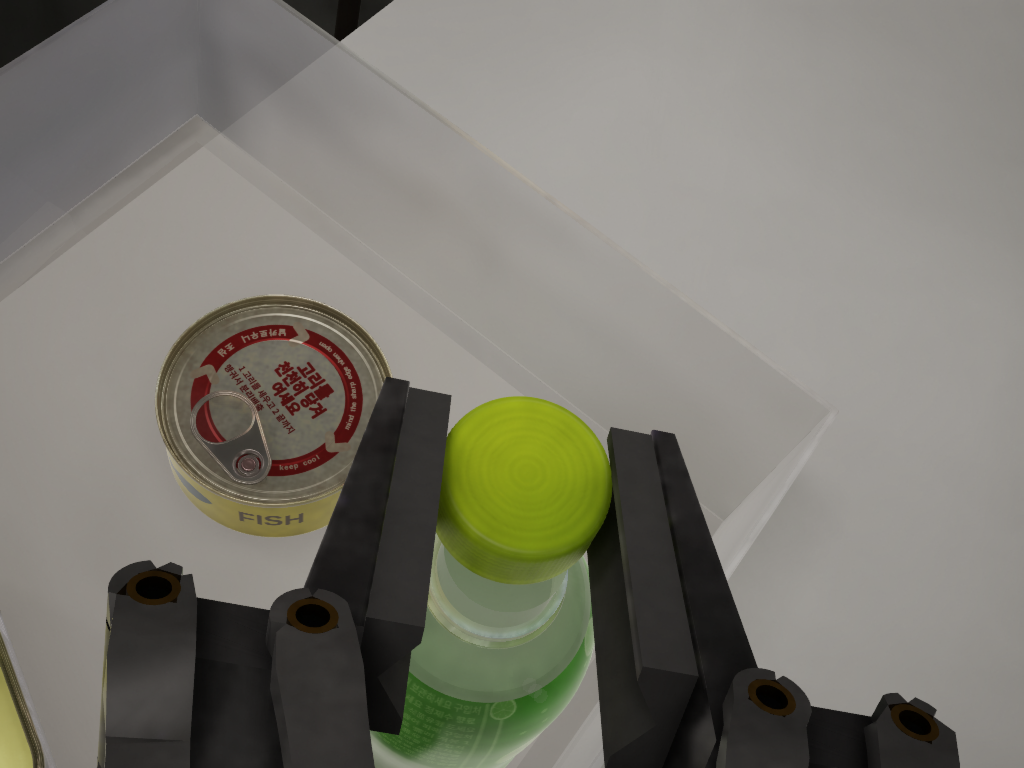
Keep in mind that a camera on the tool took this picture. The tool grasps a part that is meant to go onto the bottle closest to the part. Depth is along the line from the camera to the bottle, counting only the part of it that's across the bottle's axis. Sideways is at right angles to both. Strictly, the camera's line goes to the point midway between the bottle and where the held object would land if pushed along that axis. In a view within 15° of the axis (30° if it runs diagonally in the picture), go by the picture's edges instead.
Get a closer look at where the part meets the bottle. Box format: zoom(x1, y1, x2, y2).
zoom(310, 330, 690, 710)
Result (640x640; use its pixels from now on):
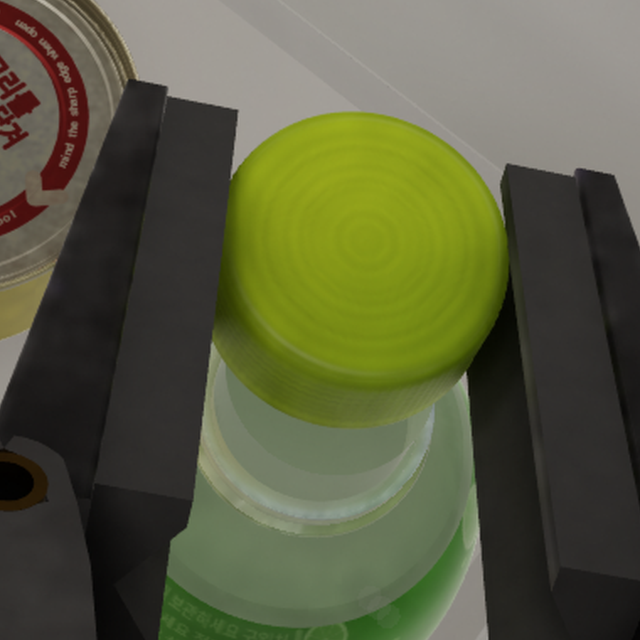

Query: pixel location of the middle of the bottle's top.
(332, 370)

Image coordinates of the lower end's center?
(344, 287)

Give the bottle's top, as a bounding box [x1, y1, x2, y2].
[225, 270, 436, 474]

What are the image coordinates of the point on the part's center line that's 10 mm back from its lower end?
(361, 251)

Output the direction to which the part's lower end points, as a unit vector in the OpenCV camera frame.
[-0.17, 0.45, 0.88]

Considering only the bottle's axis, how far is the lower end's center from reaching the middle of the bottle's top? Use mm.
31.1 mm

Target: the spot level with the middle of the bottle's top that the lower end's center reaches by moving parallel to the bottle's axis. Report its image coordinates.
(298, 381)

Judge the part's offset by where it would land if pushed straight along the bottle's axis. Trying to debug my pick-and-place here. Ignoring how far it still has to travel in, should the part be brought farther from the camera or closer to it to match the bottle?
Farther

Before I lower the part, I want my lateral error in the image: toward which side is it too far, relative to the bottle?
The left.

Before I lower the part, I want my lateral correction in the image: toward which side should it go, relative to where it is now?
The right.

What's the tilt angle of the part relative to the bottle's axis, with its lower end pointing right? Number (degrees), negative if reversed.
0.2
